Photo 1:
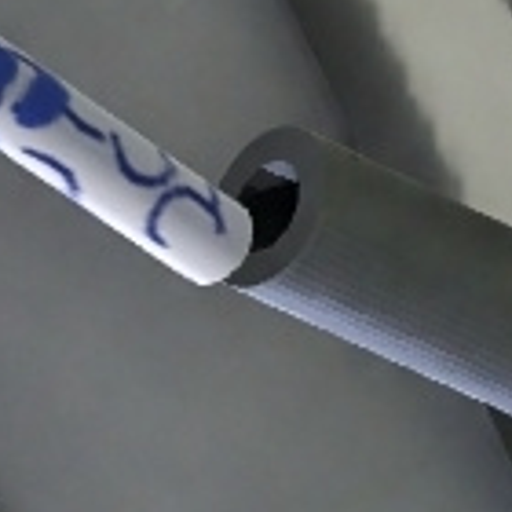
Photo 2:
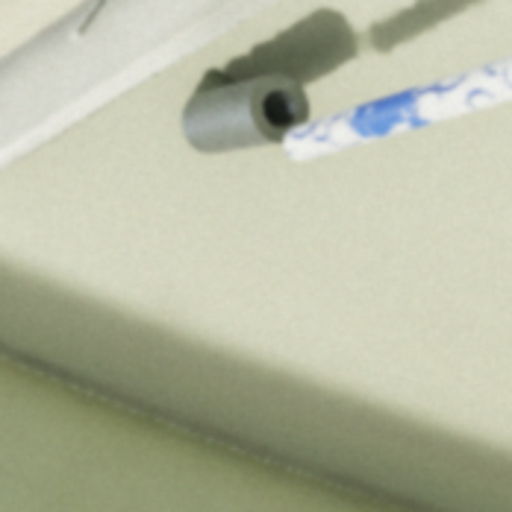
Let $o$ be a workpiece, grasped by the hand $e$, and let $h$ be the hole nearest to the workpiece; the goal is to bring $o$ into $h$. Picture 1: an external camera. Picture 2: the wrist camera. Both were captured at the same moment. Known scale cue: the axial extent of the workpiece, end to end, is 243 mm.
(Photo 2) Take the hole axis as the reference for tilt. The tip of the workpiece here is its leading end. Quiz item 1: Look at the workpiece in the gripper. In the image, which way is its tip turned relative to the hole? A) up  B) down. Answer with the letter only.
B

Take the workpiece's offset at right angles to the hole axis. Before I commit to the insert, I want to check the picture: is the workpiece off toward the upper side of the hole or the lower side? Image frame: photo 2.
It's off toward the lower side in the picture.

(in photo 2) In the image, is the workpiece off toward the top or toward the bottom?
Bottom

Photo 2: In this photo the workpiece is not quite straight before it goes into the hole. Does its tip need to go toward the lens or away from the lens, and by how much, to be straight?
Away from the lens, 6.9°

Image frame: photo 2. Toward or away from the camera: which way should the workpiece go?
Away from the camera

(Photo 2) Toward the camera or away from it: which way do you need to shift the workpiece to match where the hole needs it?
Away

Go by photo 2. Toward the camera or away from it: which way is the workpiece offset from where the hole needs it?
Toward
